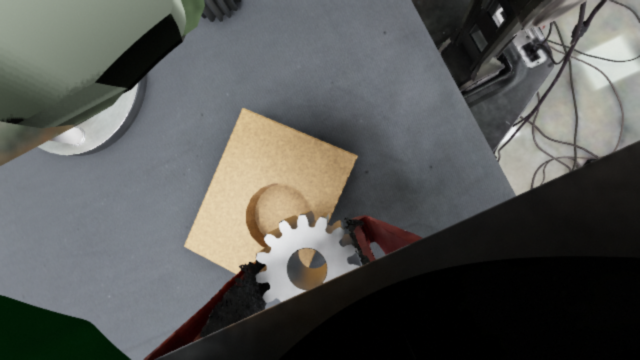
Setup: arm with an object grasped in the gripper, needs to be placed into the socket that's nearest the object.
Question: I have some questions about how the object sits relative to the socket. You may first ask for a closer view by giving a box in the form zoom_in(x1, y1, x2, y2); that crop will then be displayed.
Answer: zoom_in(190, 70, 480, 360)
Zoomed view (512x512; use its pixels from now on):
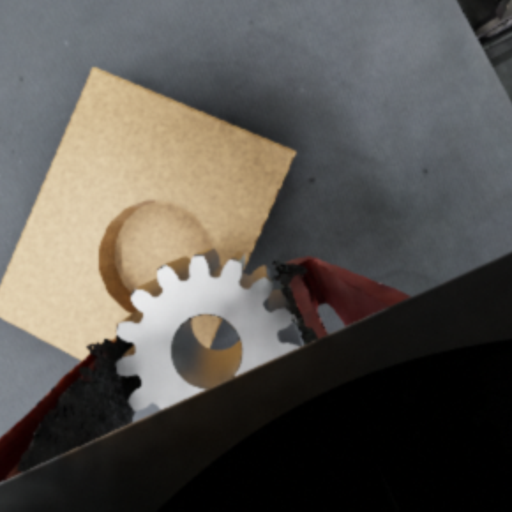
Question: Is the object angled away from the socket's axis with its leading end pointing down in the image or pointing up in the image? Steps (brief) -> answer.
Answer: Leading end at [218, 322]
20 mm back along its center line: [209, 343]
If it were straight, that would be at [205, 349]
The difference has a component of 5.8 px up in the image
At about 4.31 px/mm, that's 5.8 / 4.31 = 1.3 mm
Its back end leans asin(1.3 / 20) = 4° that way, so its leading end points down in the image
So: Down
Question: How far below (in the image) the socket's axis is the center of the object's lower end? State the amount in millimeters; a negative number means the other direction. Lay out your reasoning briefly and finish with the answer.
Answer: Leading end at [218, 322], socket at [155, 259]
Gap along the axis ≈ 32.1 mm
Pushed straight in, it lands at [230, 294]
Its miss has a component of 33.5 px down in the image
Scale that way ≈ 2.66 px/mm
Offset = 33.5 / 2.66 = 12.6 mm
So: 12.6
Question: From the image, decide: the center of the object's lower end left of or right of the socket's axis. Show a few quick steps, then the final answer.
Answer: Leading end at [218, 322], socket at [155, 259]
Gap along the axis ≈ 32.1 mm
Pushed straight in, it lands at [230, 294]
Its miss has a component of 76.0 px right
Scale that way ≈ 2.59 px/mm
Offset = 76.0 / 2.59 = 29.3 mm
So: Right
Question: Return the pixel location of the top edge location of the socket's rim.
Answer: [155, 199]
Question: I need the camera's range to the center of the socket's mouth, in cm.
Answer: 14.7 cm
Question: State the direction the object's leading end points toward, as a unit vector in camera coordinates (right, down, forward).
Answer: [0.07, 0.09, 0.99]
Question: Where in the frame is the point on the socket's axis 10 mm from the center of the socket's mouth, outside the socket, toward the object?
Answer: [146, 263]
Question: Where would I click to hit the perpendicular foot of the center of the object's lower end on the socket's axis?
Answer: [120, 275]
